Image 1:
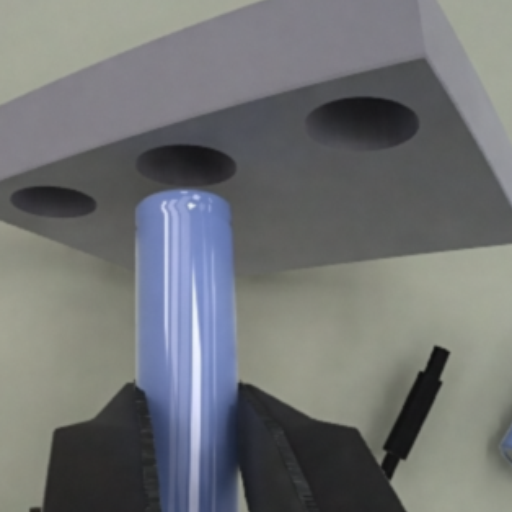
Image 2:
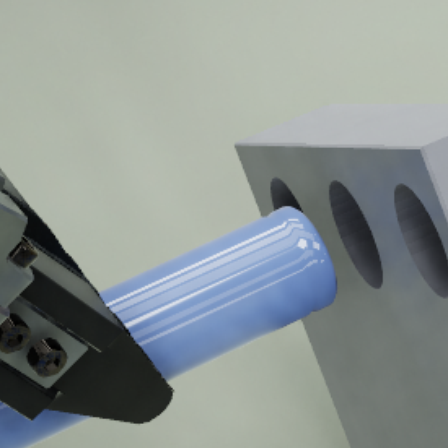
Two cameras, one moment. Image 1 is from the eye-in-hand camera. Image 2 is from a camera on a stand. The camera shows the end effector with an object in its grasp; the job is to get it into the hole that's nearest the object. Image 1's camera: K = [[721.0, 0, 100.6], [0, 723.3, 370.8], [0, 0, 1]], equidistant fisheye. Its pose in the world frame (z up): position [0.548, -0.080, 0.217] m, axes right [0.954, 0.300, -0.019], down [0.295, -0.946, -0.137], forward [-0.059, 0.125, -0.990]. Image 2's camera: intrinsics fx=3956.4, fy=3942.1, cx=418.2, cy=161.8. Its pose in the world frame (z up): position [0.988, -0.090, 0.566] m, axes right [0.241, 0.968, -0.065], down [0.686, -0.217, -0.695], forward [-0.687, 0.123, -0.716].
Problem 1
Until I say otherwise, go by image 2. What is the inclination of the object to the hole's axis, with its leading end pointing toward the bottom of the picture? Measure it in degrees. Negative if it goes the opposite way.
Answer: -2
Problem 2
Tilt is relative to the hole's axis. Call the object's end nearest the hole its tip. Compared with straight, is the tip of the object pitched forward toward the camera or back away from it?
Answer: The tip is pitched back away from the camera.
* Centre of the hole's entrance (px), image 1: [186, 166]
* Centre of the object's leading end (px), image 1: [183, 205]
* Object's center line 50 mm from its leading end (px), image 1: [187, 477]
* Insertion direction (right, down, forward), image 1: [0.07, -0.99, 0.14]
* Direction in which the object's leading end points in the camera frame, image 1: [0.01, -0.99, 0.15]
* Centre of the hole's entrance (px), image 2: [355, 234]
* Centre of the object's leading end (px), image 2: [312, 253]
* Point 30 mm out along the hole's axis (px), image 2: [192, 303]
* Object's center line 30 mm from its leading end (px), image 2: [153, 327]
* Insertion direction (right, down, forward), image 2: [0.88, -0.37, 0.28]
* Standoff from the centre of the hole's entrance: 7.9 mm
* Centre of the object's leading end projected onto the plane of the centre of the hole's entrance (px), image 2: [355, 235]
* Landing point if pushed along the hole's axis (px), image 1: [184, 167]
